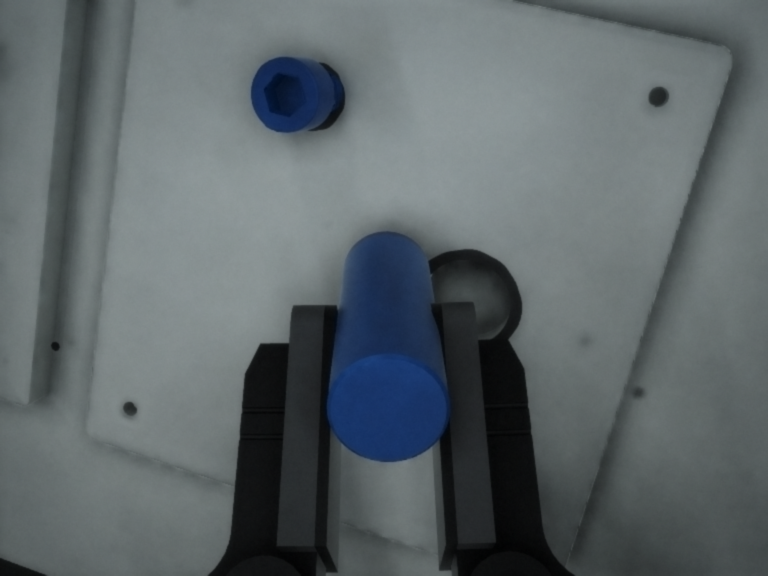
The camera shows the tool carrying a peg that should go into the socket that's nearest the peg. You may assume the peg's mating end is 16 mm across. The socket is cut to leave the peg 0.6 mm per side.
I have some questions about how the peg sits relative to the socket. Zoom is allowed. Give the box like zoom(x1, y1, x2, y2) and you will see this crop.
zoom(150, 40, 610, 500)
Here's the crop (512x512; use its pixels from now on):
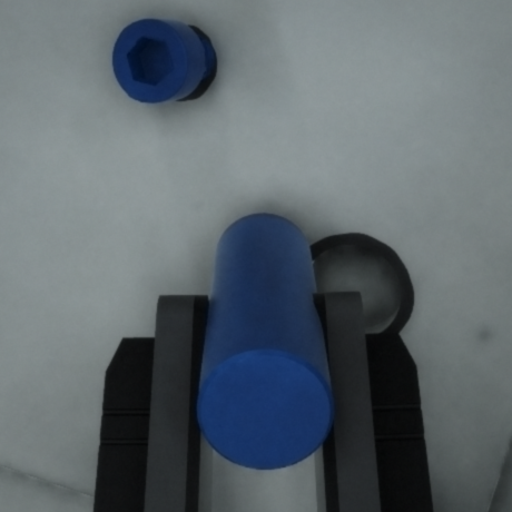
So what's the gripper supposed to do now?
Swing the peg's back end 13 degrees to the left and 8 degrees toward the top of the picture, pivoting on its leading end. Move the peg 1.37 cm to the right and 0.76 cm toward the bottom of the picture. Then push it straight in.
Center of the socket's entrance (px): (350, 293)
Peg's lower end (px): (263, 257)
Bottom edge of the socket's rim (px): (349, 341)
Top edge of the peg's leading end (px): (263, 211)
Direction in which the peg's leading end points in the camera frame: [0.00, -0.38, 0.93]
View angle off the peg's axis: 21 degrees
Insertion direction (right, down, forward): [0.24, -0.24, 0.94]
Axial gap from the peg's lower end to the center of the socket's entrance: 0.84 cm
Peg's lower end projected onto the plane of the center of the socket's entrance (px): (274, 247)
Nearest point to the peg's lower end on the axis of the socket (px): (343, 306)
